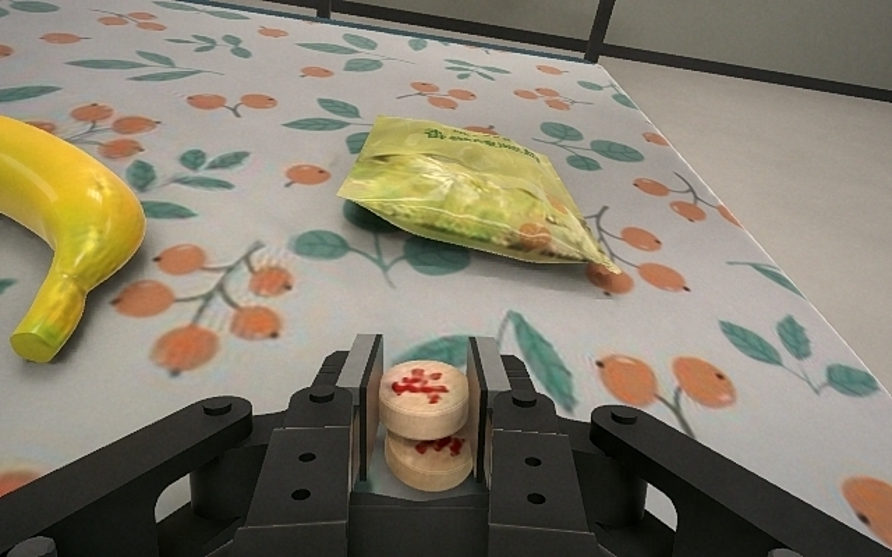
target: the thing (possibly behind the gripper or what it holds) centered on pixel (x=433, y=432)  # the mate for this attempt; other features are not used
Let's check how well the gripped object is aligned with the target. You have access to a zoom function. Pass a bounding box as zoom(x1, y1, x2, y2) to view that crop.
zoom(300, 337, 520, 557)
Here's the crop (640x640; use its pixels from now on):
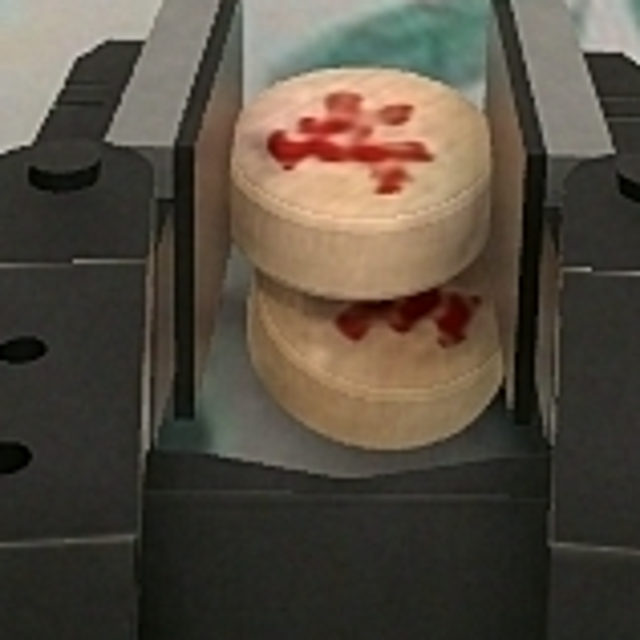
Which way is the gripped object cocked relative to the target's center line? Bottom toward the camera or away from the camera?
toward
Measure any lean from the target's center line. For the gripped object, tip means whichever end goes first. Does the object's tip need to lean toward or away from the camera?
It needs to lean away from the camera.
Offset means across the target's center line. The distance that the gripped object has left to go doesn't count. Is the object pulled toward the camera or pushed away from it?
pushed
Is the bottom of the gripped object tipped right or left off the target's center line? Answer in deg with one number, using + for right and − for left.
+8
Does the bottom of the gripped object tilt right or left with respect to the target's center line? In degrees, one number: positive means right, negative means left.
+8
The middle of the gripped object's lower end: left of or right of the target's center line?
left
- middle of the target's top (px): [389, 276]
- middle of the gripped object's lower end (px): [360, 220]
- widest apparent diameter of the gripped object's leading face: 268 px
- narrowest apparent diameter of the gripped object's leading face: 165 px
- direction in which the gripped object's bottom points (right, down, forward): [-0.03, 0.91, 0.41]
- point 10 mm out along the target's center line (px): [405, 202]
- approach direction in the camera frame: [-0.15, 0.81, 0.57]
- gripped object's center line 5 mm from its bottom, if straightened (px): [367, 182]
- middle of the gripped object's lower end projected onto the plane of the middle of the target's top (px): [356, 241]
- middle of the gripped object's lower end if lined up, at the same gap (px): [394, 255]
